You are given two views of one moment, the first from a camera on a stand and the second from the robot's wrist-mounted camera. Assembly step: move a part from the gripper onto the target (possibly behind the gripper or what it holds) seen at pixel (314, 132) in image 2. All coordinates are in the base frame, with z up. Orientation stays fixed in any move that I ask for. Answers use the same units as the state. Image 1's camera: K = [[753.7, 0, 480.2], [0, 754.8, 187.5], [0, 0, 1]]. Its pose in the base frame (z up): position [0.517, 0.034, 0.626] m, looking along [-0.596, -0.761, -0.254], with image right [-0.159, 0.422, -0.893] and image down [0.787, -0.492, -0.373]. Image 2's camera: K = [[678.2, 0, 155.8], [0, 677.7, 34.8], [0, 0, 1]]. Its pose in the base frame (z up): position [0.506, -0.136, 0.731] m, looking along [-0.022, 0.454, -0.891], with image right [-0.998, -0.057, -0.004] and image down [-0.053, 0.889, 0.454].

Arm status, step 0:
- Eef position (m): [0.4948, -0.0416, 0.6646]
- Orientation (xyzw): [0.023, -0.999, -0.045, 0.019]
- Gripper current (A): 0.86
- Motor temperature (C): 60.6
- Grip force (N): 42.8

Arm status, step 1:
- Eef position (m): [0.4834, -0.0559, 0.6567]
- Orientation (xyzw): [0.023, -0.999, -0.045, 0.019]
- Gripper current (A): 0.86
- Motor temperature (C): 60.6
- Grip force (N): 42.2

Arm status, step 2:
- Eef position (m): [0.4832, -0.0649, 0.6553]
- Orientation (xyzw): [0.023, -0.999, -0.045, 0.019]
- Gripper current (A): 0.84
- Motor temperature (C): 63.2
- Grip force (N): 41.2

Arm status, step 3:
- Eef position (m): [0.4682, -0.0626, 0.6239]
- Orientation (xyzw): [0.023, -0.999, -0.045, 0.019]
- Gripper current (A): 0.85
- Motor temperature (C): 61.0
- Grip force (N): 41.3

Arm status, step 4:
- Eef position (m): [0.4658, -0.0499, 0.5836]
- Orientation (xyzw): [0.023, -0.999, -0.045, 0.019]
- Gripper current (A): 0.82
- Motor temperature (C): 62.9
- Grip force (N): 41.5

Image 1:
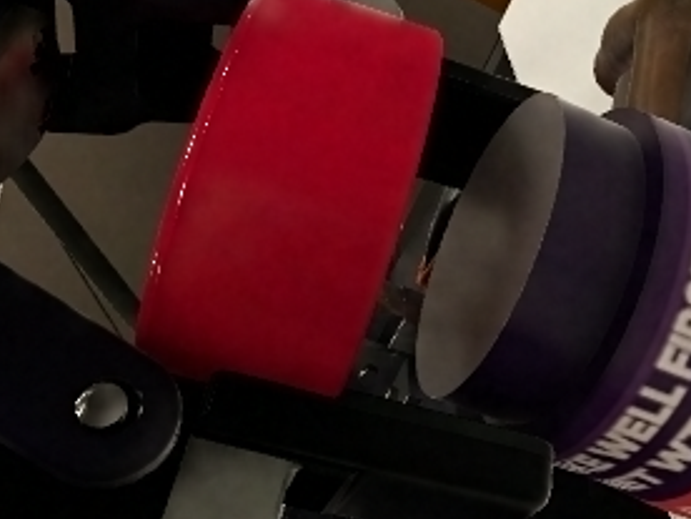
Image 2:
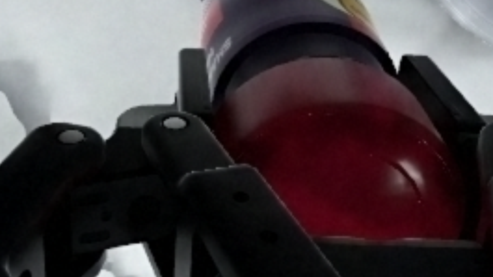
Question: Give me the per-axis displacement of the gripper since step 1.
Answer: [-0.0176, 0.0060, -0.0731]
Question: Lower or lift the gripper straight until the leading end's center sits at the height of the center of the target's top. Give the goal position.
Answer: [0.4658, -0.0499, 0.5698]
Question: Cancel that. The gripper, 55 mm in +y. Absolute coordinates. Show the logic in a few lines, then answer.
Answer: Now at [0.4658, -0.0499, 0.5836]
Move by [0.0000, 0.0550, 0.0000]
x: 0.4658 + 0.0000 = 0.4658
y: -0.0499 + 0.0550 = 0.0051
z: 0.5836 + 0.0000 = 0.5836
So: [0.4658, 0.0051, 0.5836]
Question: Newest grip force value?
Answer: 41.5 N
